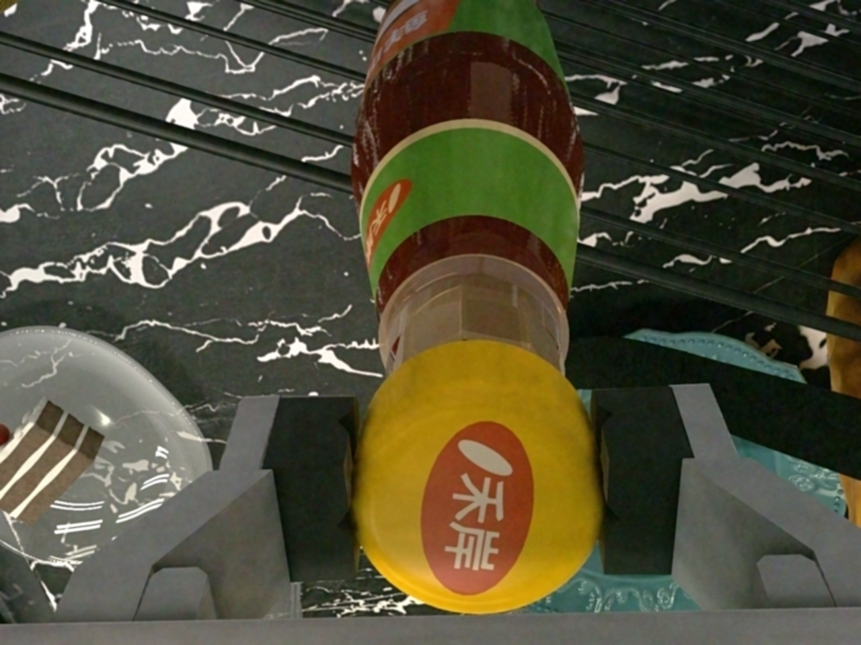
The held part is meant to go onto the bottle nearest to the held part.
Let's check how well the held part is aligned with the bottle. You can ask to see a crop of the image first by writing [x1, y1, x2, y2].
[270, 170, 740, 640]
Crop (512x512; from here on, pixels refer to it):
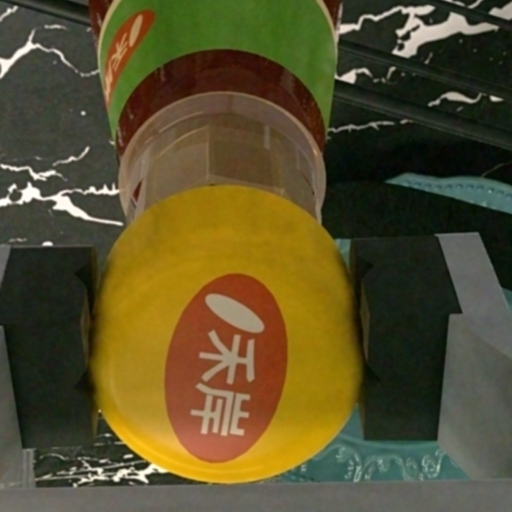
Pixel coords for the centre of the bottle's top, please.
(224, 256)
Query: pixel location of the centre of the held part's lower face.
(224, 303)
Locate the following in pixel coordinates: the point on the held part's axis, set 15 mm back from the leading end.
(225, 362)
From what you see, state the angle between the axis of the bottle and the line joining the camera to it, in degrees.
34.7°
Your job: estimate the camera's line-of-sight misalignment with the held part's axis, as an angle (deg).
25.1°
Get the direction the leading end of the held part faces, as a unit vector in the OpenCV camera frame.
[0.03, -0.31, 0.95]
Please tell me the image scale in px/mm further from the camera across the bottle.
6.2
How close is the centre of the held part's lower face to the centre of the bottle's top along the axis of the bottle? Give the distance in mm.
13.0 mm
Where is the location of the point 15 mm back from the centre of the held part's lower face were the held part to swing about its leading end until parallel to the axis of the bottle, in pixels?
(227, 385)
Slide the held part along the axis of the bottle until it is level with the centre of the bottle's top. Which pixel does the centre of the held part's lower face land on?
(222, 244)
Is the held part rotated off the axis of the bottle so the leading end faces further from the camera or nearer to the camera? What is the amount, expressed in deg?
further, 11.9°
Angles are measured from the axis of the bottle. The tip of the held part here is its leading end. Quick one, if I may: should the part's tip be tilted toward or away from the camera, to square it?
Toward
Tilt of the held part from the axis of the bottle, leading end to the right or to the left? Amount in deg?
right, 0.4°
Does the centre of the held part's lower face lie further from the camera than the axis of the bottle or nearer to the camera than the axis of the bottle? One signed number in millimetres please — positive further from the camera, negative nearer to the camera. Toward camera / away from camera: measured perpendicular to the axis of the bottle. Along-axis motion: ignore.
-2.0
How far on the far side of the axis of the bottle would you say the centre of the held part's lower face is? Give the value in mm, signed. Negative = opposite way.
-2.0
